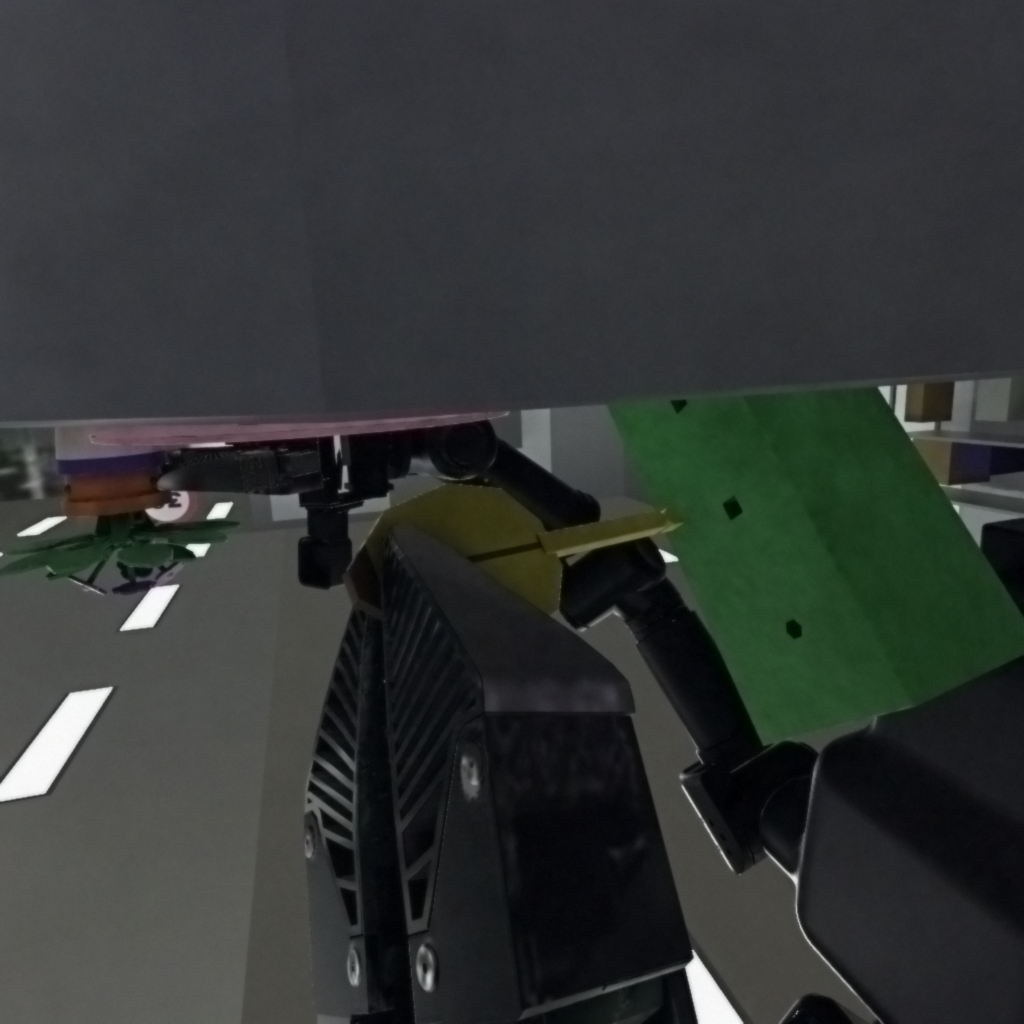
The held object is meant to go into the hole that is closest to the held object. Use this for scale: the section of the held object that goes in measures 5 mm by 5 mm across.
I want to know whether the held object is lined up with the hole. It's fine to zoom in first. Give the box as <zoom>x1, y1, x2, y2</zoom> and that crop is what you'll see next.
<zoom>530, 400, 800, 670</zoom>
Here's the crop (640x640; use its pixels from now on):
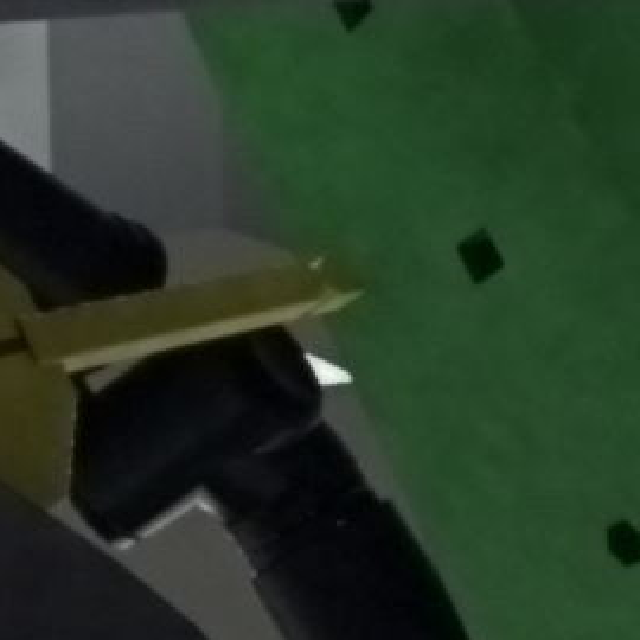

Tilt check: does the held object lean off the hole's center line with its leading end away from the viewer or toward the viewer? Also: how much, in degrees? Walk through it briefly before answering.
If it were straight, the held object would be seen about 48° from end-on
It's seen about 35° from end-on
Its tail end leans 48 - 35 = 13° toward the viewer, so its leading end points away from the viewer
=> away, 13 degrees

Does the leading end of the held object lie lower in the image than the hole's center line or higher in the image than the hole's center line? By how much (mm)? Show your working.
Leading end at (341, 281), hole at (479, 255)
Gap along the axis ≈ 22.3 mm
Pushed straight in, it lands at (478, 254)
Its miss has a component of 1.4 px toward the top of the picture
Scale that way ≈ 8.15 px/mm
Offset = 1.4 / 8.15 = 0.2 mm
=> higher, 0.2 mm
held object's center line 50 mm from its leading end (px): (40, 346)
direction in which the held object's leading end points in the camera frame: [0.74, -0.12, 0.67]
